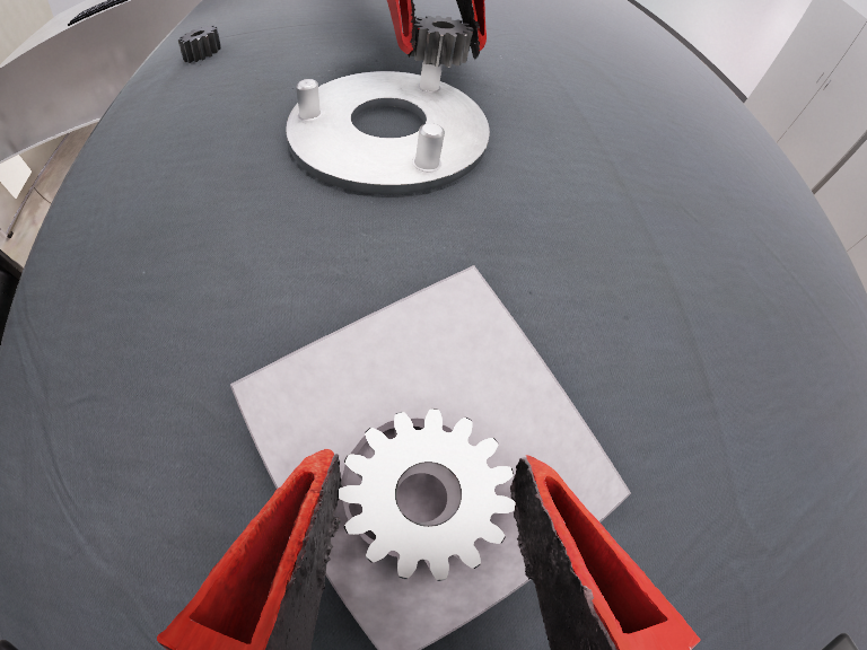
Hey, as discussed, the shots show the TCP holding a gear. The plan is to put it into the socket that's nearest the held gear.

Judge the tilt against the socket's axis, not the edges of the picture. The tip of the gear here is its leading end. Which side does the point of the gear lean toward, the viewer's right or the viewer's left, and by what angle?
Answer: The viewer's right, 2°
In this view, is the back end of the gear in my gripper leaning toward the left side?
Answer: Yes
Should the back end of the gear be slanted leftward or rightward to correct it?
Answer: It should be slanted rightward.
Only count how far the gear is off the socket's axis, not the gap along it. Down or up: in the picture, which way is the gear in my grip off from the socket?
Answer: down
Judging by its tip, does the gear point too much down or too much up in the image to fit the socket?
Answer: down
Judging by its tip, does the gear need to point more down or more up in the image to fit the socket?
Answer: up
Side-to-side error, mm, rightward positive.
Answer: 1.9 mm
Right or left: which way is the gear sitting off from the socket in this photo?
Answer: right
